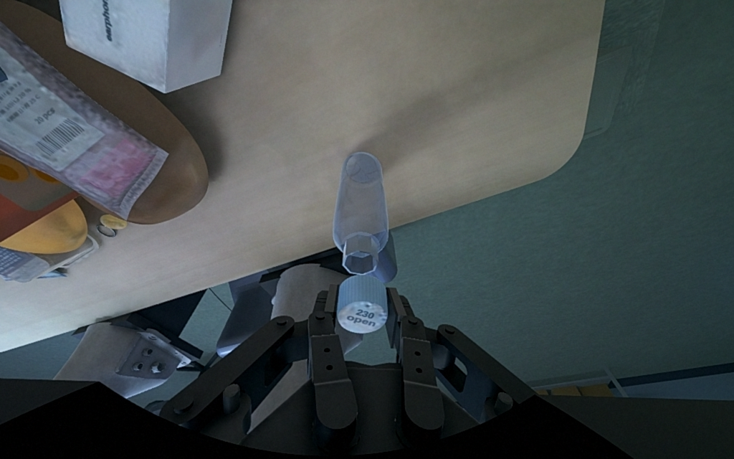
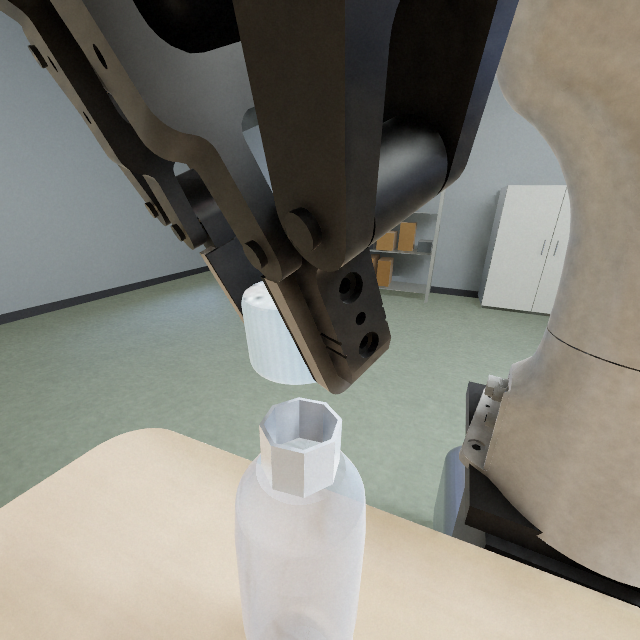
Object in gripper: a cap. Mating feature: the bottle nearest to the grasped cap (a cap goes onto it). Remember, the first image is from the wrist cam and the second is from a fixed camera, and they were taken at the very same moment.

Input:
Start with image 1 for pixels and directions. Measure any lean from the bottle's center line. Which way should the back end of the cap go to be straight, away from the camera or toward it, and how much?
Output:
Away from the camera, 7 degrees.
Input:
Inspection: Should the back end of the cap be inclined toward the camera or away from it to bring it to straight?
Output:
The back end should be inclined 7° away from the camera.
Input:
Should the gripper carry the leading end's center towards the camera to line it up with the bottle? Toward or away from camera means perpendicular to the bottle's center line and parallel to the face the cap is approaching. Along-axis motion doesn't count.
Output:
yes
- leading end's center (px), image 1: (362, 291)
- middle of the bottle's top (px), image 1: (360, 263)
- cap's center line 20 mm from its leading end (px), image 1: (362, 315)
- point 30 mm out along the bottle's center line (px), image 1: (359, 295)
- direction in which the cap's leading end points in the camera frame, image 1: [-0.02, -0.54, 0.84]
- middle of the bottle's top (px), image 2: (301, 421)
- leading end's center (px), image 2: (303, 353)
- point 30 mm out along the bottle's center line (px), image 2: (301, 343)
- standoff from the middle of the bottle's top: 25.1 mm
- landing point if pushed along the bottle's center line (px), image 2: (303, 416)
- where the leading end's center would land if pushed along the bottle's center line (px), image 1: (362, 265)
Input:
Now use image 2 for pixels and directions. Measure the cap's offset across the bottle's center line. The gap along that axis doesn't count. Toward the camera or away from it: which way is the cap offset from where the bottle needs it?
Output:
Away
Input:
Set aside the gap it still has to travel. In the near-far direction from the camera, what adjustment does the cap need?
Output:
Move it nearer the camera.
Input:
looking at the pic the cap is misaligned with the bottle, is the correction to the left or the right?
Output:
to the left
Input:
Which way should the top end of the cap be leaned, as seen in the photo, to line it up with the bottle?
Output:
Right
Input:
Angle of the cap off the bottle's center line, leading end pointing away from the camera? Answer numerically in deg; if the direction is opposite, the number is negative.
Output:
4
